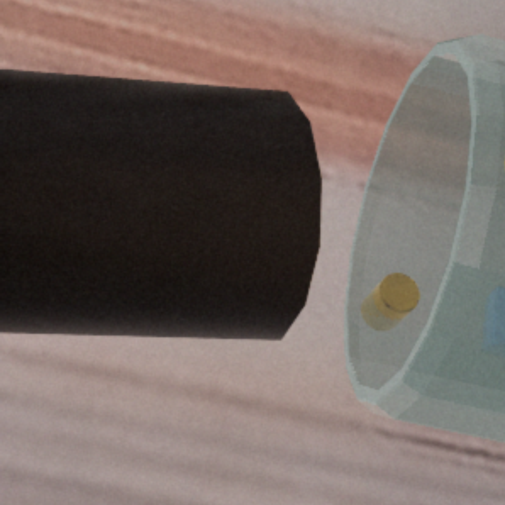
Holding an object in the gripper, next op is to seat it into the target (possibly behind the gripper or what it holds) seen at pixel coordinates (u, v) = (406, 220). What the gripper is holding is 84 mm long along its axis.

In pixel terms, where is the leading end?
(274, 216)

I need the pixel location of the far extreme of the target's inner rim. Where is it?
(362, 211)

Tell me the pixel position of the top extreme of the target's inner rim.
(447, 51)

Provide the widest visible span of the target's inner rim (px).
344 px

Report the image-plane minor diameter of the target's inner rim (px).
95 px

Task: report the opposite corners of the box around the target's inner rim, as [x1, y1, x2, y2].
[348, 54, 470, 388]

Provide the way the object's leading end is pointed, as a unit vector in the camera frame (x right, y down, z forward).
[0.87, 0.03, 0.50]

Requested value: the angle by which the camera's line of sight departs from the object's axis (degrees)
68°

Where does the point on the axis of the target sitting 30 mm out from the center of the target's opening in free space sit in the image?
(186, 167)

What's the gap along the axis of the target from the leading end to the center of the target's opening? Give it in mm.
17.3 mm

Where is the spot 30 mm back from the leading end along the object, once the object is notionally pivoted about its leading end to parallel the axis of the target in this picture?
(45, 162)

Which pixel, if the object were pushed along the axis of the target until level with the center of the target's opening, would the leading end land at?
(399, 246)

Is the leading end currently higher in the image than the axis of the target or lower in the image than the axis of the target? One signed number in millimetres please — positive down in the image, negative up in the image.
3.6

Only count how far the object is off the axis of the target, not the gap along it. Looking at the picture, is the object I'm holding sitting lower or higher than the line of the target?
lower

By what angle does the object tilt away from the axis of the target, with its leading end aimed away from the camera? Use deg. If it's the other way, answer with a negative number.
9

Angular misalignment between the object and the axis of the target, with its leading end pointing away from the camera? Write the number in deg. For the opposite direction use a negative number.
9

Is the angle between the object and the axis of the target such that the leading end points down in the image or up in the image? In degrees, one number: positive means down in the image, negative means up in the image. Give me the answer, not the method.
-10
